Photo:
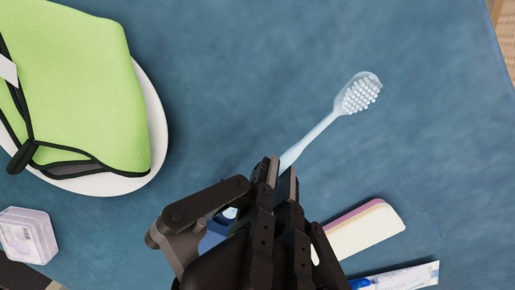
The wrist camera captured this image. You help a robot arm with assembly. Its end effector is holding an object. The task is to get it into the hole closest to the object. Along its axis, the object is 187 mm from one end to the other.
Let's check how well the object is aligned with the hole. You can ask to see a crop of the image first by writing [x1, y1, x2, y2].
[170, 160, 270, 260]
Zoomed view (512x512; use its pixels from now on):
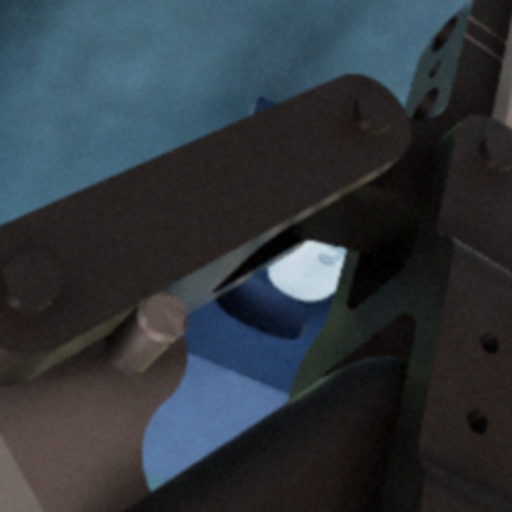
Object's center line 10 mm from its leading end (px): (308, 265)
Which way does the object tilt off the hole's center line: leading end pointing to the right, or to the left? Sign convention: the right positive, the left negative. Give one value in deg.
-13.6
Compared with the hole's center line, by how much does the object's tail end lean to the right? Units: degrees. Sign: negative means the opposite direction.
13.6
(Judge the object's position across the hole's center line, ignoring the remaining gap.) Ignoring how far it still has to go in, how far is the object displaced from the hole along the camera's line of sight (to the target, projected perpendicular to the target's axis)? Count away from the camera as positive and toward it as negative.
+5.8 mm
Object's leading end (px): (283, 287)
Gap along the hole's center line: 1.6 mm
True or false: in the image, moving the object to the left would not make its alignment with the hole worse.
True
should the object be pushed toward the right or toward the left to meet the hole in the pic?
toward the left
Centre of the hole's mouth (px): (262, 306)
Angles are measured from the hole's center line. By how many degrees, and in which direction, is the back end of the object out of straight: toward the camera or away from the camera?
9.6°, toward the camera
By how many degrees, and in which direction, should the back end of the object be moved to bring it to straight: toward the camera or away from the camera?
9.6°, away from the camera
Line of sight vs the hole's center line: 46.0 degrees
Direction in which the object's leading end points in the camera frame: [-0.58, 0.61, 0.54]
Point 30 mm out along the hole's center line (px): (319, 199)
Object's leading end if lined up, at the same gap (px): (265, 300)
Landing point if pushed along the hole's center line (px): (280, 292)
